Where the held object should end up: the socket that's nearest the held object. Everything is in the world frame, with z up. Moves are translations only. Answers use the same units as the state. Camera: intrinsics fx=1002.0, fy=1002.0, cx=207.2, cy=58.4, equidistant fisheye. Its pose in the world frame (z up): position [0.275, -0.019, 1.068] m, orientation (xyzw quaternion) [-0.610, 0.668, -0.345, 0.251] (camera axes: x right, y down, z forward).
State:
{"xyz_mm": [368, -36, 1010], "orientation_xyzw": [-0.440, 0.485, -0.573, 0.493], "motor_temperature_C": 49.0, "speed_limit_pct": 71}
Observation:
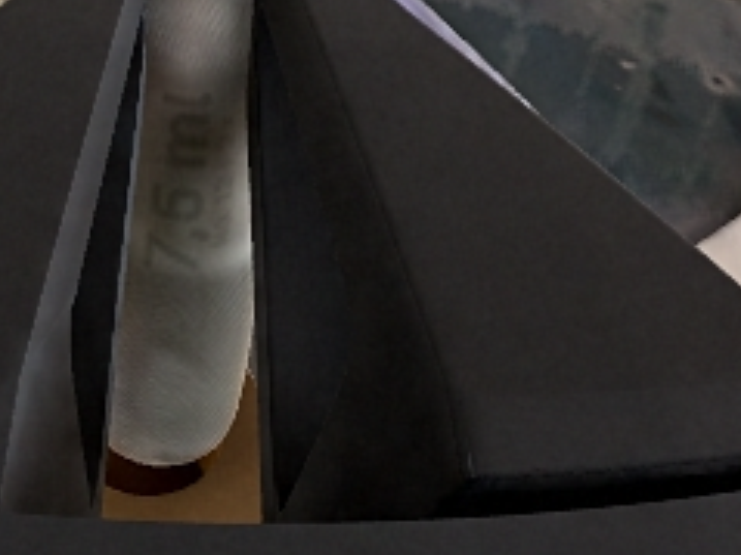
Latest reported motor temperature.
49.0 C

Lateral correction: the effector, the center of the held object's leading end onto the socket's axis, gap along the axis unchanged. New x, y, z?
[369, -34, 1010]
